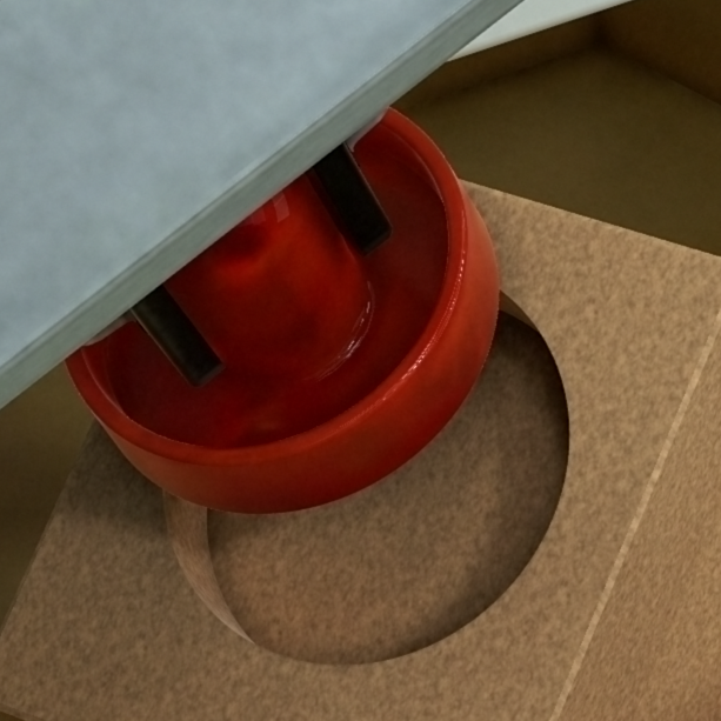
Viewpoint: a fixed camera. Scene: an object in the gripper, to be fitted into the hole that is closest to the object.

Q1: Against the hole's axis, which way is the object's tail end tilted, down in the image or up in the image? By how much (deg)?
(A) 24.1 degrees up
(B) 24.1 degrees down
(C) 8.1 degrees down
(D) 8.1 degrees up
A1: D

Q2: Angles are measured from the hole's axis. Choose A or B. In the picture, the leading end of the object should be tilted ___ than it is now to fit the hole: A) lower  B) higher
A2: B

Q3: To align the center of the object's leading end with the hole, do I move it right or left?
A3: right

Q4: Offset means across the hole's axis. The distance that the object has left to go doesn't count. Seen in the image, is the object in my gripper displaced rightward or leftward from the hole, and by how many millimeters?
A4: Leftward, 8.1 mm

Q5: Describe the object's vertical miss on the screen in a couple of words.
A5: Too far up

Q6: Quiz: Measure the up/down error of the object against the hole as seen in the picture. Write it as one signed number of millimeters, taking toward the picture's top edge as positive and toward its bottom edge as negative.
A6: +20.9 mm

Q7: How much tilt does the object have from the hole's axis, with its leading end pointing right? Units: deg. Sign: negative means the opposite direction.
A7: -1.6

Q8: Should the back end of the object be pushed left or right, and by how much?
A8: Left, 1.6°

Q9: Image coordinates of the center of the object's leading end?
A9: [296, 325]

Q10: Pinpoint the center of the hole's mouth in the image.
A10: [363, 456]

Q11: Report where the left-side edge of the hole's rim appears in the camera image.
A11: [162, 478]

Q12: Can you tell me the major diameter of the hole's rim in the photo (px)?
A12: 433

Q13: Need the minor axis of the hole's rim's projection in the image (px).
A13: 380

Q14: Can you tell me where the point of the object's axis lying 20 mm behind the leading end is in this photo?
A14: [258, 269]

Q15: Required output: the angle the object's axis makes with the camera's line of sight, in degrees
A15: 35.0

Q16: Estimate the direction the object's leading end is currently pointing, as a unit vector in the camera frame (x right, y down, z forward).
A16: [0.28, 0.48, 0.83]

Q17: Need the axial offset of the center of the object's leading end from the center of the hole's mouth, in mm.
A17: 12.6

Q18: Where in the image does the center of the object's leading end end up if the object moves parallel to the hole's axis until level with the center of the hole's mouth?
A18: [321, 349]

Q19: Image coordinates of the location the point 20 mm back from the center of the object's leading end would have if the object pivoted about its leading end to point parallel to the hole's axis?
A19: [254, 284]
